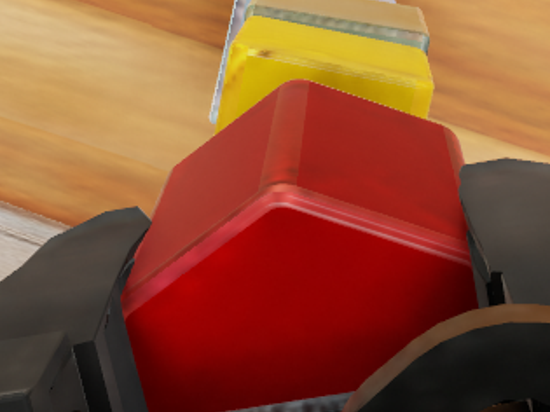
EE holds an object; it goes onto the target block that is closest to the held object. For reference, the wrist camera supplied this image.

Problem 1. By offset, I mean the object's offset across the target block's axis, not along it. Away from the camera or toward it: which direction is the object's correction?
Toward the camera.
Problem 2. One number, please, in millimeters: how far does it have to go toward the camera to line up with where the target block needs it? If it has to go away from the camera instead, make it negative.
+4 mm
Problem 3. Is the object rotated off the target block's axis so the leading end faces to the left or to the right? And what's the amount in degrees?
left, 1°
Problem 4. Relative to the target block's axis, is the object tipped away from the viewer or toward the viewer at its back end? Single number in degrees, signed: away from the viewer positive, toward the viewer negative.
3
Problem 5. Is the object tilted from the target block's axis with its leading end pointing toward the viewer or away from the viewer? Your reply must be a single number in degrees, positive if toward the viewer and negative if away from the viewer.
3
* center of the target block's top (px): x=312, y=164
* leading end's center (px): x=324, y=232
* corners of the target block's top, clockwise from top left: x=231, y=42, x=434, y=83, x=388, y=281, x=195, y=243
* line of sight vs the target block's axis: 16°
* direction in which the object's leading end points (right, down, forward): [0.03, -0.32, 0.95]
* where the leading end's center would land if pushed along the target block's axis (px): x=328, y=193
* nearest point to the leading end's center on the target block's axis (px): x=306, y=201
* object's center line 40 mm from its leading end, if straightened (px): x=311, y=362
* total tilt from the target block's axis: 3°
